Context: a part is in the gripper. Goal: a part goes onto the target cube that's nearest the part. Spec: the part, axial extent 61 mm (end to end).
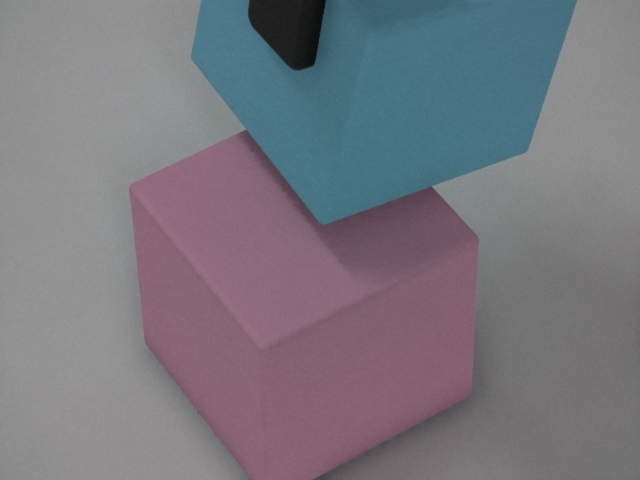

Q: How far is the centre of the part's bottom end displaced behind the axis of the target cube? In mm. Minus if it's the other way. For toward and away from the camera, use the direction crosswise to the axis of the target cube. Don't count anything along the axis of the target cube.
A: 23.8

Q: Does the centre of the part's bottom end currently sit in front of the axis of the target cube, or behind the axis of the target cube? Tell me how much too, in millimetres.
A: Behind, 23.8 mm

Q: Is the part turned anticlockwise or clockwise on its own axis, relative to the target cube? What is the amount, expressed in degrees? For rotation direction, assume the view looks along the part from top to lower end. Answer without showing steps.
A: 0 degrees

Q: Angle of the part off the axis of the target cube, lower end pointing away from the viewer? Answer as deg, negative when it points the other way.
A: -1

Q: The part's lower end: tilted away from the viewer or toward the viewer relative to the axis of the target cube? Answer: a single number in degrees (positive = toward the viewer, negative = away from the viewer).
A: 1

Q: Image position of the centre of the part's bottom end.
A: (358, 106)

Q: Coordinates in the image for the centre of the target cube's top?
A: (302, 209)

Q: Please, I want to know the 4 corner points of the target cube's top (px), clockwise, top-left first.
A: (125, 183), (339, 81), (482, 236), (260, 349)

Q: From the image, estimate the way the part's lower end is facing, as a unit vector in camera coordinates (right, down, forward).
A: [-0.17, 0.67, 0.72]

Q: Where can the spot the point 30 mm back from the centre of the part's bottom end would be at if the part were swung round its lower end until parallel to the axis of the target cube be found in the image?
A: (358, 15)

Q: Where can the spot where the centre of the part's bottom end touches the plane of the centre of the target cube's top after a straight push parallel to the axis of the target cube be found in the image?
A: (358, 135)

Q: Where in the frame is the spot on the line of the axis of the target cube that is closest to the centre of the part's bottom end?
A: (301, 180)
